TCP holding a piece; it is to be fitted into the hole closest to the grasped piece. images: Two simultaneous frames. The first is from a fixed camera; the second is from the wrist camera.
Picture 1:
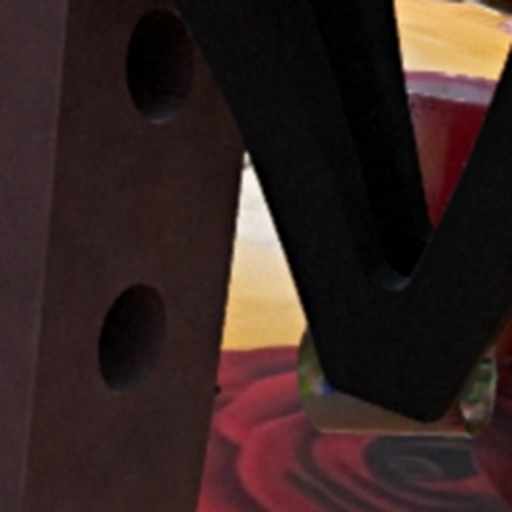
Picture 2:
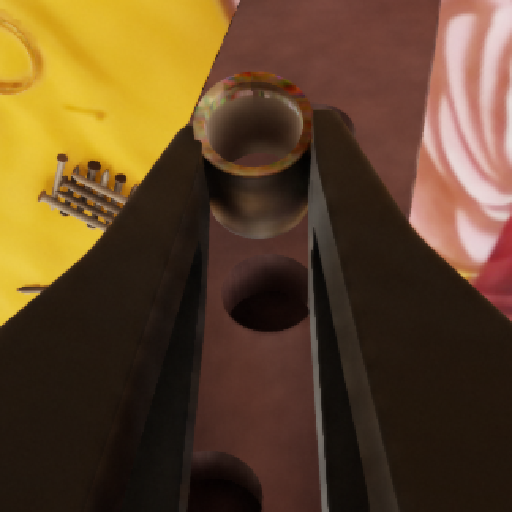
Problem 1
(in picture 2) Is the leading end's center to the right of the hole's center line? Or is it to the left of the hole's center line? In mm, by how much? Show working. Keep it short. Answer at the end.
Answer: Leading end at (260, 190), hole at (269, 292)
Gap along the axis ≈ 30.2 mm
Pushed straight in, it lands at (266, 305)
Its miss has a component of 3.7 px to the left
Scale that way ≈ 6.06 px/mm
Offset = 3.7 / 6.06 = 0.6 mm
Answer: left, 0.6 mm

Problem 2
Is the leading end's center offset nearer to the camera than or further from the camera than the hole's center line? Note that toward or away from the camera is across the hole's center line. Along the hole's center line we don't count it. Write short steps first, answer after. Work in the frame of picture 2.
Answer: Picture 2: leading end at (260, 190), hole at (269, 292)
Picture 1: leading end at (326, 371), hole at (133, 339)
Let g be the gap along the axis, d the offset away from picture 2's camera, and s the offset to the right in picture 2
s ≈ -0.6 mm
In picture 2 it looks 14.4 mm out along the axis: 0.55 g + 0.84 d = 14.4
In picture 1 it looks 24.3 mm out along the axis: 0.82 g + 0.28 d - 0.5 s = 24.3
Solving: g = 30.2 mm, d = -2.6 mm
Answer: nearer

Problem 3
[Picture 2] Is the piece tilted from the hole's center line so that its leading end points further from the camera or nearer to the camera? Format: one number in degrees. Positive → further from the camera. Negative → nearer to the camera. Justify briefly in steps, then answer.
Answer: Leading end at (260, 190)
10 mm back along its center line: (257, 159)
If it were straight, that would be at (257, 142)
The difference has a component of 14.7 px nearer to the camera
At about 5.57 px/mm, that's 14.7 / 5.57 = 2.6 mm
Its tail end leans asin(2.6 / 10) = 15° that way, so its leading end points further from the camera
Answer: 15

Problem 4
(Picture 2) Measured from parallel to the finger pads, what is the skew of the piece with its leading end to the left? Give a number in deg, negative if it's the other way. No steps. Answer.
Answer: -2

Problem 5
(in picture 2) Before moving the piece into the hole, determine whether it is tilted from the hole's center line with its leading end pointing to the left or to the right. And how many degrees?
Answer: right, 1 deg

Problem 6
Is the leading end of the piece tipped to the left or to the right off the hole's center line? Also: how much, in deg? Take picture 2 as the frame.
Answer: right, 1 deg

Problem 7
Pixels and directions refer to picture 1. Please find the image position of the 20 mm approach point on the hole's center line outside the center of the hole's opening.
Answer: (254, 372)

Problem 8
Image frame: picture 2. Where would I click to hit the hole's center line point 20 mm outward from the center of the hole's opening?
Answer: (265, 220)

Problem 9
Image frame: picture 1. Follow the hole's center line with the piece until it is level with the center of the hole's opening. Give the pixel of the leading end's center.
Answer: (135, 320)

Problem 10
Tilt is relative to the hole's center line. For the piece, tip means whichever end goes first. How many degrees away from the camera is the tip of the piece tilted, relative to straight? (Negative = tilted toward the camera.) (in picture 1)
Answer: 7°

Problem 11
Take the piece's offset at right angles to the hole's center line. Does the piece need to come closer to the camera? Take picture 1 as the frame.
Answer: No.
